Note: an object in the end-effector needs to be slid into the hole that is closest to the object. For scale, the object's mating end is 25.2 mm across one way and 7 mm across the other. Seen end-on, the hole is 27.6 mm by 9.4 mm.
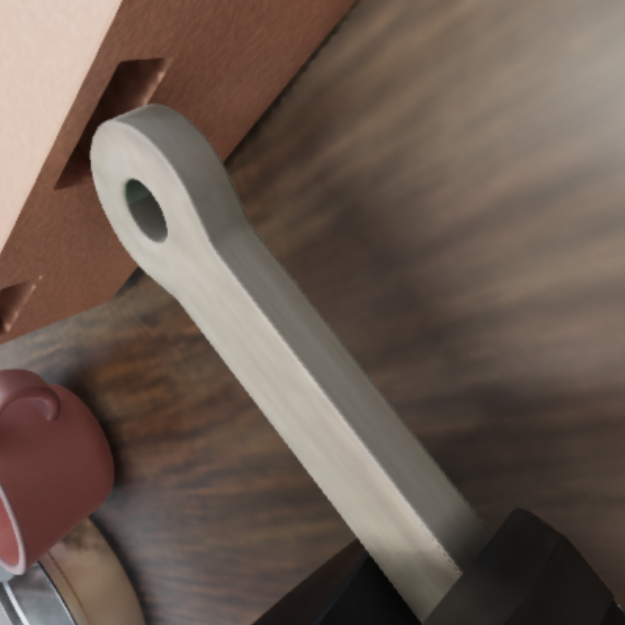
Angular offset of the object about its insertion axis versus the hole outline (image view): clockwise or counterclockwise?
counterclockwise
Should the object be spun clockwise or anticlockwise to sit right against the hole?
clockwise
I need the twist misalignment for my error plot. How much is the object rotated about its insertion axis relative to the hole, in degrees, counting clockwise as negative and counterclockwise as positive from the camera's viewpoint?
15°
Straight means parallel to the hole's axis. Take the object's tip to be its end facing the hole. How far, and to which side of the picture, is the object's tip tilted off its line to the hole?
4° to the left
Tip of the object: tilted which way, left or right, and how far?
4° to the left
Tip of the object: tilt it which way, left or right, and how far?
4° to the right
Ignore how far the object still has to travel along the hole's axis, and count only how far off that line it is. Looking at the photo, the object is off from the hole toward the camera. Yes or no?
Yes
